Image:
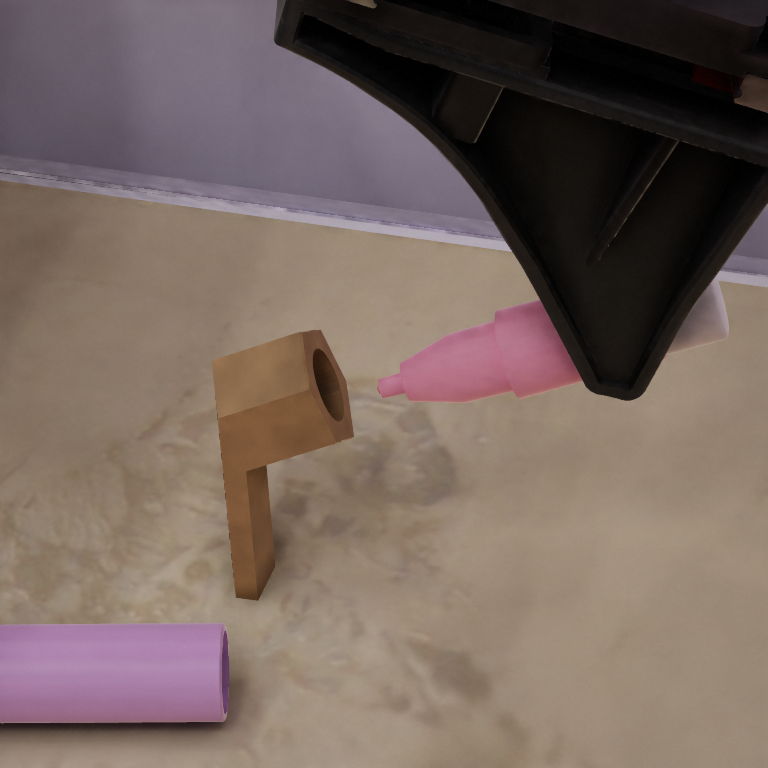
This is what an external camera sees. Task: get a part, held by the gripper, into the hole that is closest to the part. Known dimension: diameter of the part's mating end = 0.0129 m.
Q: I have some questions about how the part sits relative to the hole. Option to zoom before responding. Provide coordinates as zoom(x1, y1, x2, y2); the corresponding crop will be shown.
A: zoom(280, 190, 620, 530)
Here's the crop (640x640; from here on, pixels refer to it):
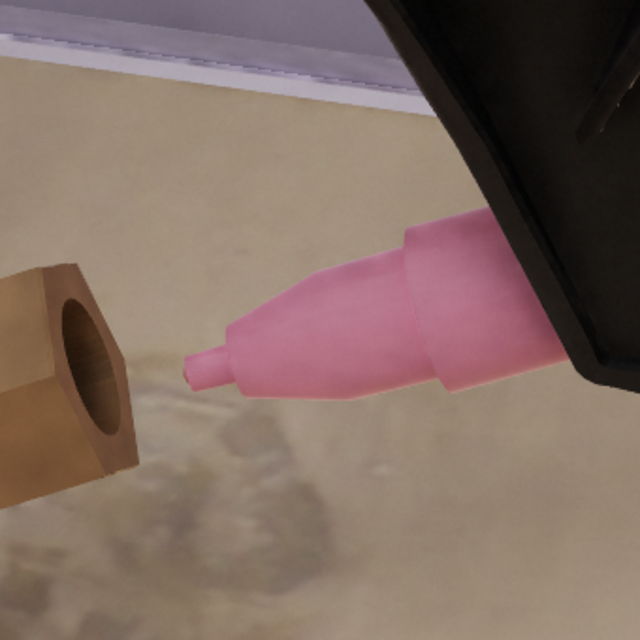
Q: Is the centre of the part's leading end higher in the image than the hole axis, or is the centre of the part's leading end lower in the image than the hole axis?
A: lower
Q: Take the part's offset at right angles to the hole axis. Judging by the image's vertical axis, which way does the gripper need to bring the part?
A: Up
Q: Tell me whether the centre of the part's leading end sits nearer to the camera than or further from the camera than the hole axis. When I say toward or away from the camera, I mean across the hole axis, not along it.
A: nearer
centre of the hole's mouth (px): (91, 367)
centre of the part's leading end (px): (182, 376)
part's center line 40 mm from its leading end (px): (505, 290)
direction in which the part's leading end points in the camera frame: [-0.94, 0.25, 0.24]
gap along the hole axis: 0.0108 m
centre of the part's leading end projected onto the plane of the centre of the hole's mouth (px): (99, 402)
